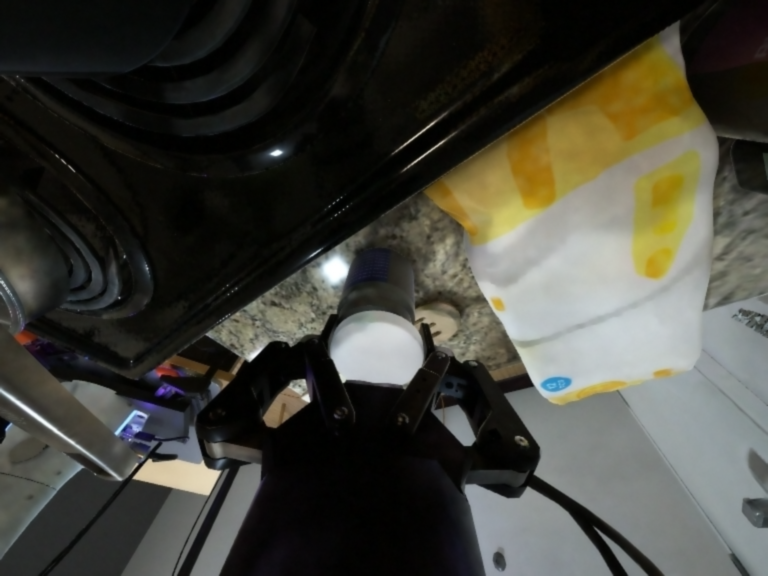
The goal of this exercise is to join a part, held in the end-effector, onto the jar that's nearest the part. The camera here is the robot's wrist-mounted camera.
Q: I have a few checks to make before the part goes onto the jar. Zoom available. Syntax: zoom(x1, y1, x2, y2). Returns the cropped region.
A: zoom(320, 270, 500, 450)
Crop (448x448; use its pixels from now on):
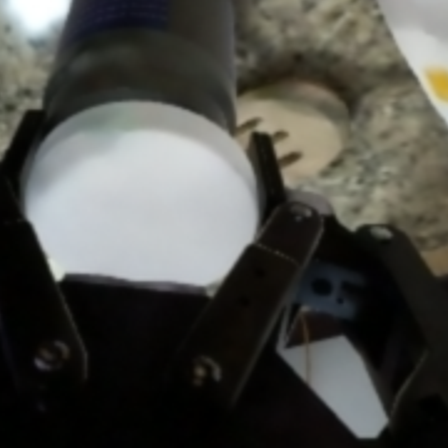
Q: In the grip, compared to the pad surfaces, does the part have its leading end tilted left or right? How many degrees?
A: Right, 1 degree
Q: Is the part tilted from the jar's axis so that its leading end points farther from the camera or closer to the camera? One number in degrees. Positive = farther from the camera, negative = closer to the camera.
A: 7
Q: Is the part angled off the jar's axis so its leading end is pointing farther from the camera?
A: Yes
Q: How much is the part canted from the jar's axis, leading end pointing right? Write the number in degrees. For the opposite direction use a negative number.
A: 0
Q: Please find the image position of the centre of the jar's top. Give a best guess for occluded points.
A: (133, 160)
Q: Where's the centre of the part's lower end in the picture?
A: (143, 191)
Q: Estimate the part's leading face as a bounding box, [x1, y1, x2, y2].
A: [32, 99, 255, 267]
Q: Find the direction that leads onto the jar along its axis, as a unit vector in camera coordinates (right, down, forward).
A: [0.08, -0.61, 0.79]
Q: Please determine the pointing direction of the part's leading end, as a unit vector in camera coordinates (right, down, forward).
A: [0.06, -0.51, 0.86]
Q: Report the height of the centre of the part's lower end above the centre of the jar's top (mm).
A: 11.3 mm
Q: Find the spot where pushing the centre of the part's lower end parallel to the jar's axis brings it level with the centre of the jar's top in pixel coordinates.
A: (146, 161)
